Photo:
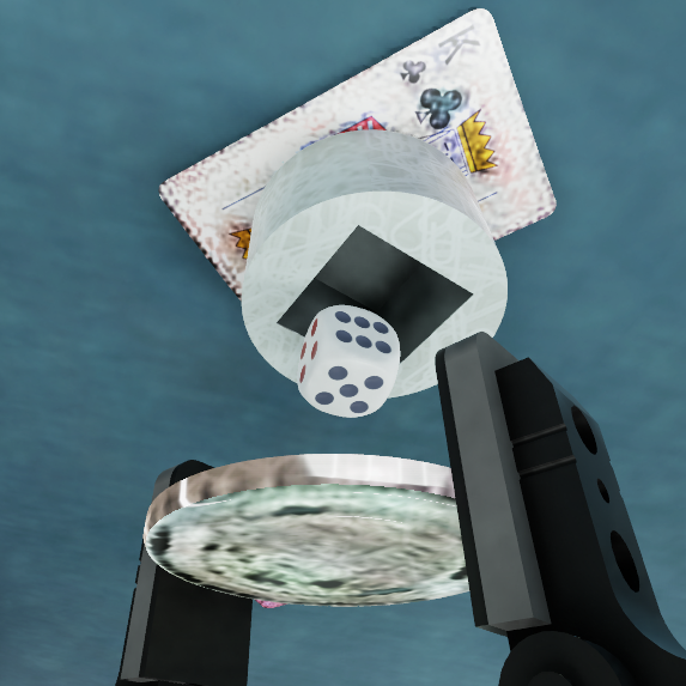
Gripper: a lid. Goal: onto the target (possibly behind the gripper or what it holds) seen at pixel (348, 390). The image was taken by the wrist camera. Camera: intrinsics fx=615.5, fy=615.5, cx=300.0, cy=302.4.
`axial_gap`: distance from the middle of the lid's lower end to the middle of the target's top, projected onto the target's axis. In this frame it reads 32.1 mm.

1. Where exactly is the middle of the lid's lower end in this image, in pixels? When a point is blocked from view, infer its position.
(334, 535)

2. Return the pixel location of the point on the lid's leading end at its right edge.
(523, 536)

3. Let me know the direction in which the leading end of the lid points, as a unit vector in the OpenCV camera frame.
[0.03, -0.78, 0.63]

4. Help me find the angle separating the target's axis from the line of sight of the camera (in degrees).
46 degrees

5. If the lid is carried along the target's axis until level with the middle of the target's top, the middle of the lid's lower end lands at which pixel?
(331, 389)

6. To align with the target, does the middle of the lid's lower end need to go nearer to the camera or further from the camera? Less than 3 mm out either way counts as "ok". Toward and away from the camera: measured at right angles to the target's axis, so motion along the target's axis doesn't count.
ok

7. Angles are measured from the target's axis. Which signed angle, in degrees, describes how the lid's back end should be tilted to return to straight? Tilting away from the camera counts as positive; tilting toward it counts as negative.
-12°

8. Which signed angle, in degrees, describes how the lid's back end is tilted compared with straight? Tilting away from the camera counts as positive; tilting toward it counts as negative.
+12°

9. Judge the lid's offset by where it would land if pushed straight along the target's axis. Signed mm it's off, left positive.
3.5 mm

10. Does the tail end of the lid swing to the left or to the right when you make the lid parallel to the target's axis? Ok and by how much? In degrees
right, 1 degree
